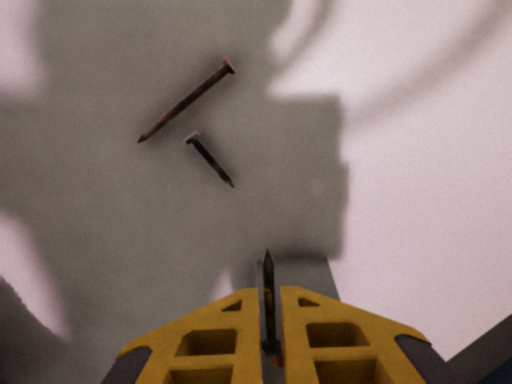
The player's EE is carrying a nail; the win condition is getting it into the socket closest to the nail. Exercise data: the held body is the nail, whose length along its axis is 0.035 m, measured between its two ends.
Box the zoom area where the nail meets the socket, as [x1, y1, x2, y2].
[160, 214, 330, 384]
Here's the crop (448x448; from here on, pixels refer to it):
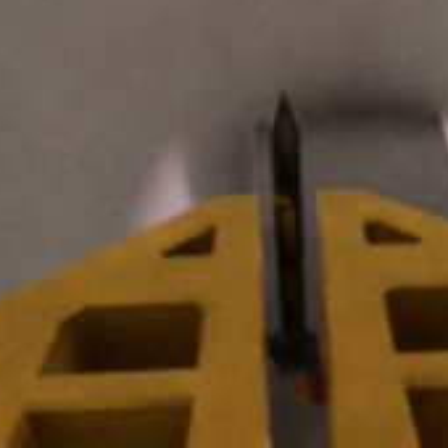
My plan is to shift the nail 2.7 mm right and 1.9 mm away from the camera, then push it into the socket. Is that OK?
Not yet. Swing the nail's tail end 2 degrees away from the camera, pivoting on its leading end. Then make that move, and guide it straight in.
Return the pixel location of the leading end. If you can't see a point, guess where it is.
[294, 356]
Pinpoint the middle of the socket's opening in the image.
[319, 378]
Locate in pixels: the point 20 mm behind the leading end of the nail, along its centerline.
[288, 215]
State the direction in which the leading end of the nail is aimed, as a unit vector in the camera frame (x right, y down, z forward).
[0.05, 0.90, 0.44]
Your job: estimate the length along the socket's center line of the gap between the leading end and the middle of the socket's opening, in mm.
5.6
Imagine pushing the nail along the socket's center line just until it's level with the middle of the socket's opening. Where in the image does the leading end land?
[296, 393]
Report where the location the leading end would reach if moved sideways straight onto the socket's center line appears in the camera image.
[317, 341]
